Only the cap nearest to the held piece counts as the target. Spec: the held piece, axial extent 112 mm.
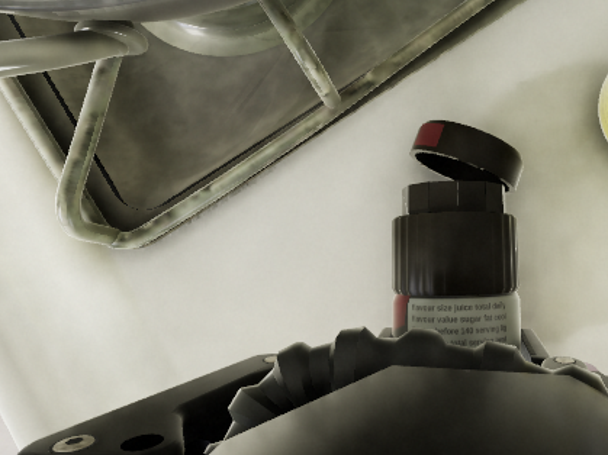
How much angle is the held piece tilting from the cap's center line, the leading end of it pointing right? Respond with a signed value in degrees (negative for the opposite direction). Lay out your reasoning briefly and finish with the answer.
Leading end at (453, 188)
50 mm back along its center line: (456, 337)
If it were straight, that would be at (401, 328)
The difference has a component of 55.2 px right
At about 3.02 px/mm, that's 55.2 / 3.02 = 18.3 mm
Its tail end leans asin(18.3 / 50) = 21° that way, so its leading end points left
Final answer: -21

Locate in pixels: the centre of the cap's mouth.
(461, 173)

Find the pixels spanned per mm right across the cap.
2.7

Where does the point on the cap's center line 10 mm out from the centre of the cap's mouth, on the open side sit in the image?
(452, 198)

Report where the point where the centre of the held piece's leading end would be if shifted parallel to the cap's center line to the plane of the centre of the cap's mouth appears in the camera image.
(461, 167)
